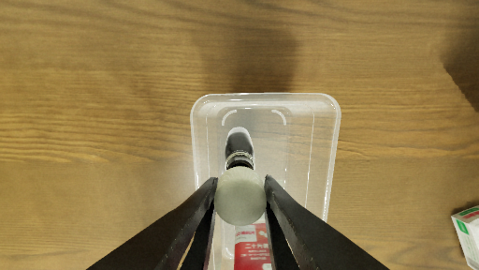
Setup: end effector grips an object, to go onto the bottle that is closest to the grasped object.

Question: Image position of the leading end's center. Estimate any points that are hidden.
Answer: [240, 187]

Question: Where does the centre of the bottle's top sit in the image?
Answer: [240, 173]

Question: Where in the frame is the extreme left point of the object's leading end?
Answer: [217, 188]

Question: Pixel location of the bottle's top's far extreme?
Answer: [240, 185]

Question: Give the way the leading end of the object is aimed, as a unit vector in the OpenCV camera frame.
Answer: [0.01, -0.19, 0.98]

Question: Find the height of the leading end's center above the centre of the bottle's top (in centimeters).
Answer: 3.30

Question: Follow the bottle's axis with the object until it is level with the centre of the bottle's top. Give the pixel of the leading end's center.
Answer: [240, 166]

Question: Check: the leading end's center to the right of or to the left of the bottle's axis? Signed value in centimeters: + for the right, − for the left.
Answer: -0.01

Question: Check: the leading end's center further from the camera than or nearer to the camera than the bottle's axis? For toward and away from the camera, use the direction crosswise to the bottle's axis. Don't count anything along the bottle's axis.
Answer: nearer

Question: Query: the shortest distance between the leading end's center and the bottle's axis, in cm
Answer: 0.65
